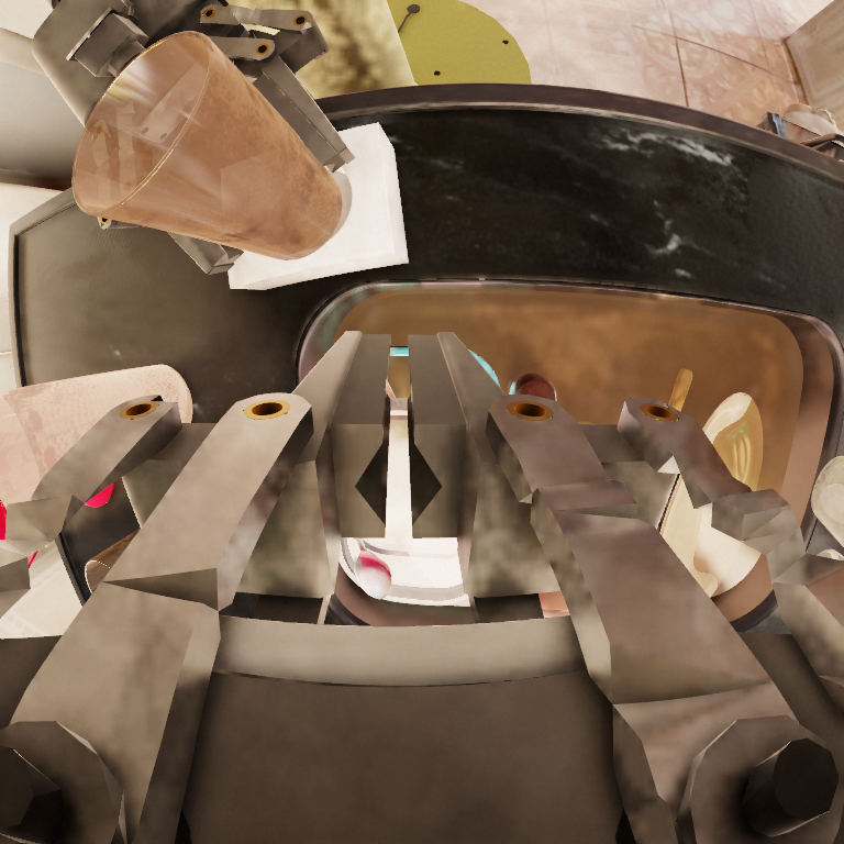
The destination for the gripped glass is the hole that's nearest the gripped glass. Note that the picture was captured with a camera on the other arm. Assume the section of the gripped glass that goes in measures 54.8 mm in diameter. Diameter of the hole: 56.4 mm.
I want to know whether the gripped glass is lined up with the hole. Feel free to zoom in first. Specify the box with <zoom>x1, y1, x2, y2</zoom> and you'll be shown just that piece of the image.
<zoom>40, 40, 470, 470</zoom>
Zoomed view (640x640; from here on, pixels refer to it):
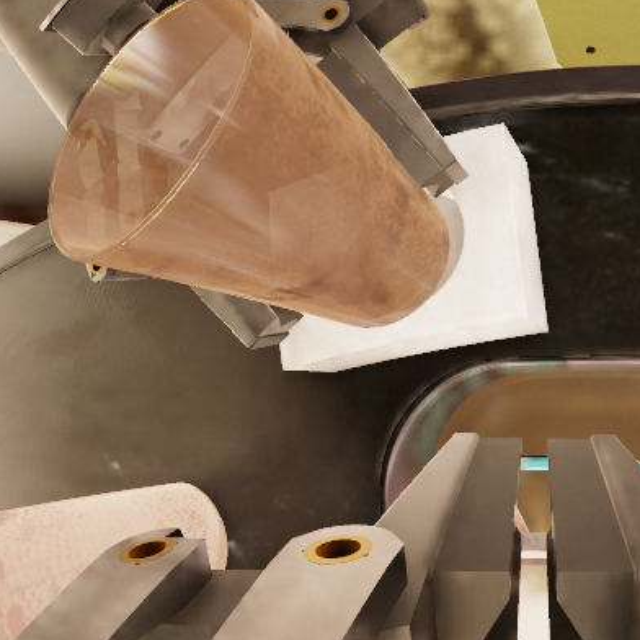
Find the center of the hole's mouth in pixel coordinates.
(393, 241)
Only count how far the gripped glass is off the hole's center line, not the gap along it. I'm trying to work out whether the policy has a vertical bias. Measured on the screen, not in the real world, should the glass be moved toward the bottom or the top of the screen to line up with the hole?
Top
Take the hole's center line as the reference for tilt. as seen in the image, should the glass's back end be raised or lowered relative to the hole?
it should be lowered.
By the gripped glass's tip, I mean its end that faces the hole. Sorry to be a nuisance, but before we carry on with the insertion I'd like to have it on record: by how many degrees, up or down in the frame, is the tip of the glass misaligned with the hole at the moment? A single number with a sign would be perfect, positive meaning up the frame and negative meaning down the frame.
-8°
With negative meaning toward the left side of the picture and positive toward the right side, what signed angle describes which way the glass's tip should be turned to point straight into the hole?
-5°
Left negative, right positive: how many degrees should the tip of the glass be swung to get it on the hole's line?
-5°
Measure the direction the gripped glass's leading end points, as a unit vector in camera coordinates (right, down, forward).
[0.22, -0.13, 0.97]
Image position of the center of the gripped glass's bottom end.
(384, 259)
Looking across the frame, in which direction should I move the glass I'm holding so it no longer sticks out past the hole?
To the left.
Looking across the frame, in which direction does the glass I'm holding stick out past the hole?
To the right.
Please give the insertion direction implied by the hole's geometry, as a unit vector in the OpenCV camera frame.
[0.14, -0.26, 0.96]
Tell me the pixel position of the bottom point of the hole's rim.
(392, 313)
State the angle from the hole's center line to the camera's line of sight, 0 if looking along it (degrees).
28°
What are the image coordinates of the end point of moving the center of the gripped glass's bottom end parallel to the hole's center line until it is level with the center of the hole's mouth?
(406, 269)
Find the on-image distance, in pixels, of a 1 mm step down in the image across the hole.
2.5
